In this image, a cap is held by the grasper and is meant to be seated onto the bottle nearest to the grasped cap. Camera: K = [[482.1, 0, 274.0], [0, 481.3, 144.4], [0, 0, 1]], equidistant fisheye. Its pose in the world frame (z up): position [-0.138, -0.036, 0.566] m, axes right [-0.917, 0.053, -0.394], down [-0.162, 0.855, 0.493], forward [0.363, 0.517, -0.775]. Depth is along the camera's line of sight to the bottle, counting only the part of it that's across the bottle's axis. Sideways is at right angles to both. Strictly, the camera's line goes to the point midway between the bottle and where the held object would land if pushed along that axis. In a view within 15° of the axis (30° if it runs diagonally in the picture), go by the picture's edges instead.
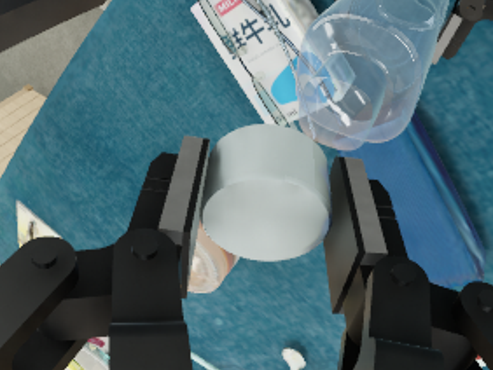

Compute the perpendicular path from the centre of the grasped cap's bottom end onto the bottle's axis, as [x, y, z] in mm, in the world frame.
[-7.2, 0.0, 0.0]
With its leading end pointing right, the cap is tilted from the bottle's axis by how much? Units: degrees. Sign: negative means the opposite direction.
-23.6
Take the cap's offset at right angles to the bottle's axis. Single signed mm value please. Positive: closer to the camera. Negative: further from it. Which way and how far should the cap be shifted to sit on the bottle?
3.7
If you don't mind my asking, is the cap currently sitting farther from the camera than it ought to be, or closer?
farther
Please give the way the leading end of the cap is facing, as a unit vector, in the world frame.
[0.36, -0.18, -0.92]
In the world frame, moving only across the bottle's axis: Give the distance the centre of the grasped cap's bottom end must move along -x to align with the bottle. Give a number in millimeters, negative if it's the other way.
7.2
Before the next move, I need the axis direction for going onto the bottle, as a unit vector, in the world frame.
[0.00, 0.00, -1.00]
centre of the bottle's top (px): (334, 115)
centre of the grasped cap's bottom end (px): (267, 172)
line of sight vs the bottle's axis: 32.1°
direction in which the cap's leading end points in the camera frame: [0.02, -0.67, 0.75]
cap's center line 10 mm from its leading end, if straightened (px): (252, 193)
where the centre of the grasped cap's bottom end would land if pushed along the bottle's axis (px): (313, 111)
